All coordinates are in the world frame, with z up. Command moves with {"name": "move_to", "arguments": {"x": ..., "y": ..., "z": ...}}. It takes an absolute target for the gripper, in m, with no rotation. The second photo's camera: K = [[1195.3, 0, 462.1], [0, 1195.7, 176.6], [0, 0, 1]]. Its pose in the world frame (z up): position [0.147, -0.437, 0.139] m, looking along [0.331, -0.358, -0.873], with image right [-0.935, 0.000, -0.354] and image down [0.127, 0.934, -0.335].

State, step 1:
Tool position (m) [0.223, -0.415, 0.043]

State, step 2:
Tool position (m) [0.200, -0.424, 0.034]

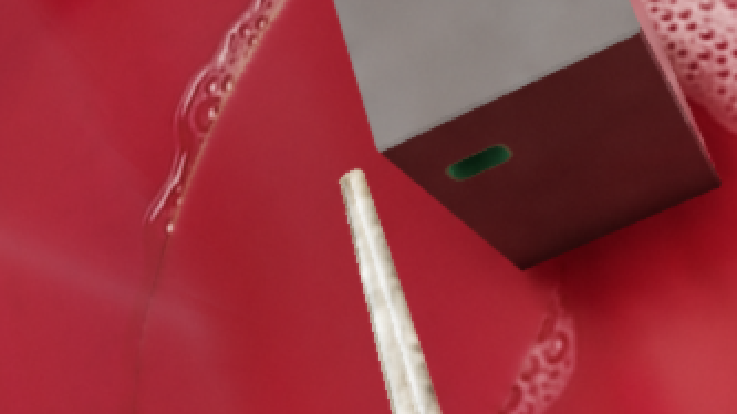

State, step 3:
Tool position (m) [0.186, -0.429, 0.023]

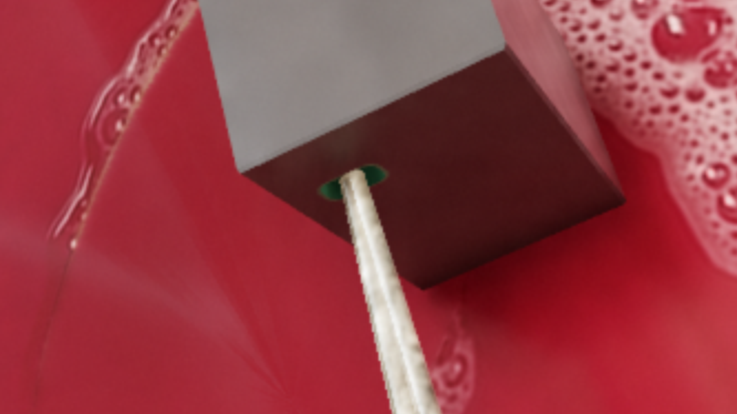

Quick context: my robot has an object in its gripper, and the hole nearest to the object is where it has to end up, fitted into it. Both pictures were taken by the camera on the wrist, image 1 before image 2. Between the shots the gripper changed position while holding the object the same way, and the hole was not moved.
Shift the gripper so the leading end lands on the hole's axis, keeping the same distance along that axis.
{"name": "move_to", "arguments": {"x": 0.188, "y": -0.428, "z": 0.017}}
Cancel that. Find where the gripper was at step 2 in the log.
[0.200, -0.424, 0.034]
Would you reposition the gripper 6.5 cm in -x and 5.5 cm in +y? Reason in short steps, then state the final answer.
Now at [0.186, -0.429, 0.023]
Move by [-0.065, 0.055, 0.000]
x: 0.186 - 0.065 = 0.121
y: -0.429 + 0.055 = -0.374
z: 0.023 + 0.000 = 0.023
Final answer: {"name": "move_to", "arguments": {"x": 0.121, "y": -0.374, "z": 0.023}}
